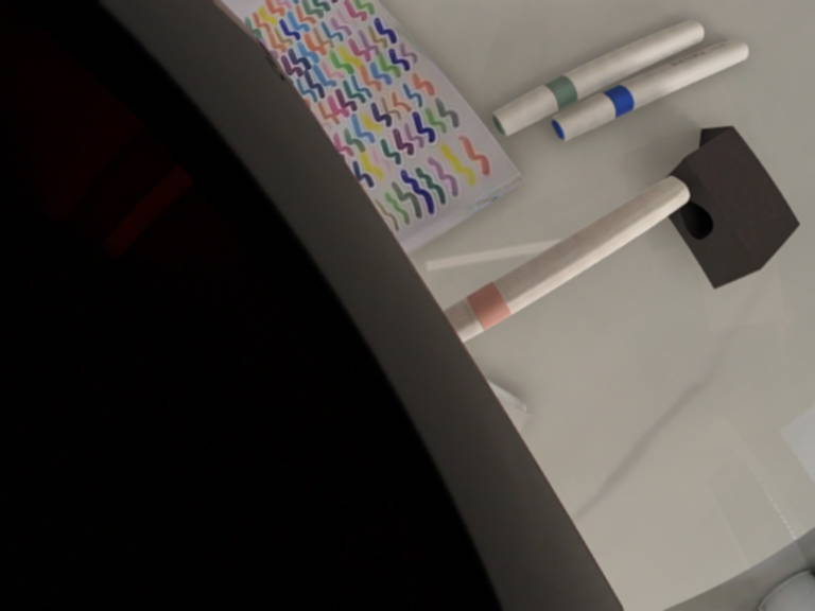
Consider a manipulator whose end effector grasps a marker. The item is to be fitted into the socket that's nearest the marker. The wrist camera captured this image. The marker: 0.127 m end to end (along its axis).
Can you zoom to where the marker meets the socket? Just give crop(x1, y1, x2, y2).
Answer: crop(570, 70, 790, 290)
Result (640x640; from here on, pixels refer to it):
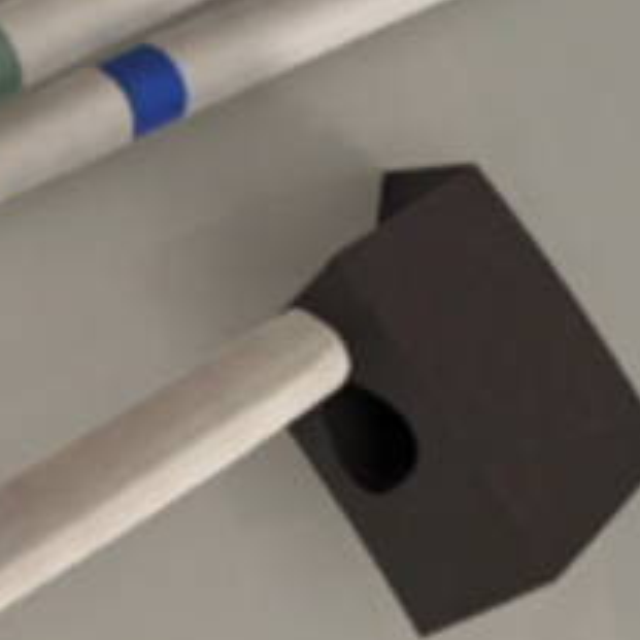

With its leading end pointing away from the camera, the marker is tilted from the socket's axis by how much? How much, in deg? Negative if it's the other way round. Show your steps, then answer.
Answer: If it were straight, the marker would be seen about 47° from end-on
It's seen about 58° from end-on
Its tail end leans 58 - 47 = 11° further from the camera, so its leading end points nearer to the camera
=> -11

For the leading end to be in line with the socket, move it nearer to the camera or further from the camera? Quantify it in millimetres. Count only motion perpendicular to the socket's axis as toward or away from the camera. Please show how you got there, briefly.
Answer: Leading end at (321, 347), socket at (368, 438)
Gap along the axis ≈ 10.9 mm
Pushed straight in, it lands at (364, 317)
Its miss has a component of 65.1 px nearer to the camera
Scale that way ≈ 4.47 px/mm
Offset = 65.1 / 4.47 = 14.6 mm
=> 14.6 mm further
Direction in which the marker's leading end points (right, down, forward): [0.85, -0.50, -0.16]
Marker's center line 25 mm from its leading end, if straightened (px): (207, 426)
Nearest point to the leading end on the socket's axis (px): (326, 470)
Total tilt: 11°
